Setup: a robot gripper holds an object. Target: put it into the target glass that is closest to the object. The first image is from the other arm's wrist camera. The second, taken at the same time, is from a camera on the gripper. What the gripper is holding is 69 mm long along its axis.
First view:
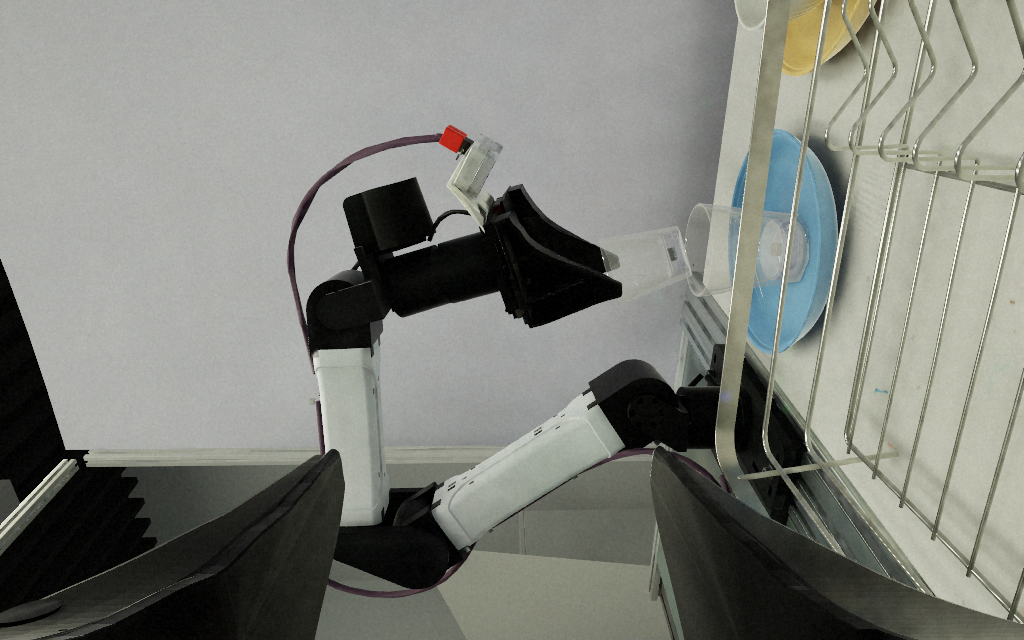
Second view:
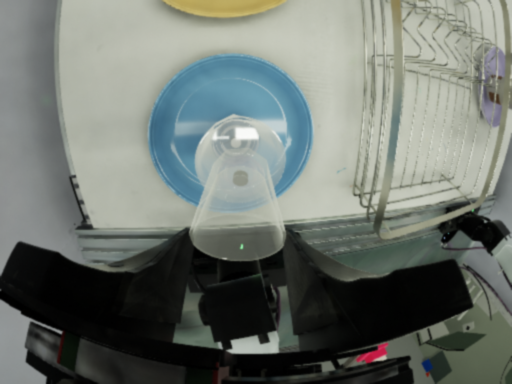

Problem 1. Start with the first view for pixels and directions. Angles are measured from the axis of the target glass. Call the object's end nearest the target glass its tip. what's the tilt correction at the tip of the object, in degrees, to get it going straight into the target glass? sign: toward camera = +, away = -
-14°
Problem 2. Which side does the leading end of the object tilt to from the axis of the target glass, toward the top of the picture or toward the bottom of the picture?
up
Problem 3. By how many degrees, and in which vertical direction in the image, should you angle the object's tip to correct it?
16° down
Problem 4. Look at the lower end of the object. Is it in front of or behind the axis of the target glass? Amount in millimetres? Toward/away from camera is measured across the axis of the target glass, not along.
behind, 1 mm
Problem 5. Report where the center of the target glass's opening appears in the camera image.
(697, 250)
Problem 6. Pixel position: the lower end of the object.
(684, 250)
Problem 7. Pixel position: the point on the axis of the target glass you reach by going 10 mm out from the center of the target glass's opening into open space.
(686, 250)
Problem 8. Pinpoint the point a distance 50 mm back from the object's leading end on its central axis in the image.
(629, 266)
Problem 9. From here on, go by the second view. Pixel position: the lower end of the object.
(241, 168)
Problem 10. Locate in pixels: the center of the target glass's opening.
(241, 163)
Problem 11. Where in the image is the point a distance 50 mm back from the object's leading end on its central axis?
(238, 217)
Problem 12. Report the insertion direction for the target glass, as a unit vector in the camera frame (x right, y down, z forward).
[-0.15, -0.47, 0.87]
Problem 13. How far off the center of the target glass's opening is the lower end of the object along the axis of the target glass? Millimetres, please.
11 mm
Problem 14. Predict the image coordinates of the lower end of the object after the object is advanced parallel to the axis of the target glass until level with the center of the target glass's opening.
(240, 163)
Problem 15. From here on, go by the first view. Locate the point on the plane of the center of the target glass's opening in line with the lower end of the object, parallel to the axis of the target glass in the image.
(697, 250)
